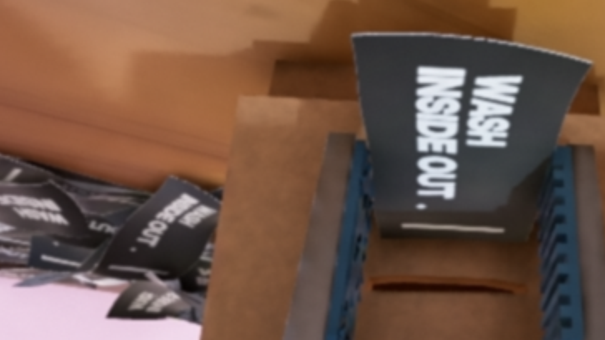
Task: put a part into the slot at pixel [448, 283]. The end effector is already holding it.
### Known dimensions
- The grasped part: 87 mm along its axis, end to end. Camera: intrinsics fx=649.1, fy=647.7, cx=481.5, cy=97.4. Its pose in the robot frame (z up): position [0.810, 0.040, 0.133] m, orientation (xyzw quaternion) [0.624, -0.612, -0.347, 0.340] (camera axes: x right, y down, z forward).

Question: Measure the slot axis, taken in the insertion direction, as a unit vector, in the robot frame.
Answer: [-0.97, 0.11, -0.20]
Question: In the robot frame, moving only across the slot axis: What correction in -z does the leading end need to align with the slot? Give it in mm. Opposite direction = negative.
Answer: -11.4
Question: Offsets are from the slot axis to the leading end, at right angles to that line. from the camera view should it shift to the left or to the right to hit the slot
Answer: to the left
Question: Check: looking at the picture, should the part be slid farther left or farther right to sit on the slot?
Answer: Farther left
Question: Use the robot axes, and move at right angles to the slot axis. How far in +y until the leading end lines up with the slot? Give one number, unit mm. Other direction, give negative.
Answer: 0.8
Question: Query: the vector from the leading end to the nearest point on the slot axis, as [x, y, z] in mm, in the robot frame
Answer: [-2.3, 0.8, 11.4]
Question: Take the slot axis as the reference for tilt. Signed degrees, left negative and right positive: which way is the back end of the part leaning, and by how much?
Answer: -2°
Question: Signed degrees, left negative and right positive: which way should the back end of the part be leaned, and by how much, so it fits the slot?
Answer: +2°
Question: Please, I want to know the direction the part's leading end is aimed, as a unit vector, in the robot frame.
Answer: [-1.00, 0.06, 0.03]
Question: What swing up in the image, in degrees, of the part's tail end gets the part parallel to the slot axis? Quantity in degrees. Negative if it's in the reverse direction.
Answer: -14
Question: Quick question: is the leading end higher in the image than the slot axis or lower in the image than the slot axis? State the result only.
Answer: Higher
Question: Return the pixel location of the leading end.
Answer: [453, 239]
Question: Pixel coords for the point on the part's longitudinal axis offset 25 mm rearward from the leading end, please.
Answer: [457, 201]
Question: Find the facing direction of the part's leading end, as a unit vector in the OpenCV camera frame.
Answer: [-0.07, 0.56, 0.83]
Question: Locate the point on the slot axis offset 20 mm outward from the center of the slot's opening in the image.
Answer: [454, 277]
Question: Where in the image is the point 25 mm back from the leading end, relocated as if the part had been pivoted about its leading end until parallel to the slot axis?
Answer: [461, 225]
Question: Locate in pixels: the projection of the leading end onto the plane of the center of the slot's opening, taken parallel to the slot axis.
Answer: [453, 240]
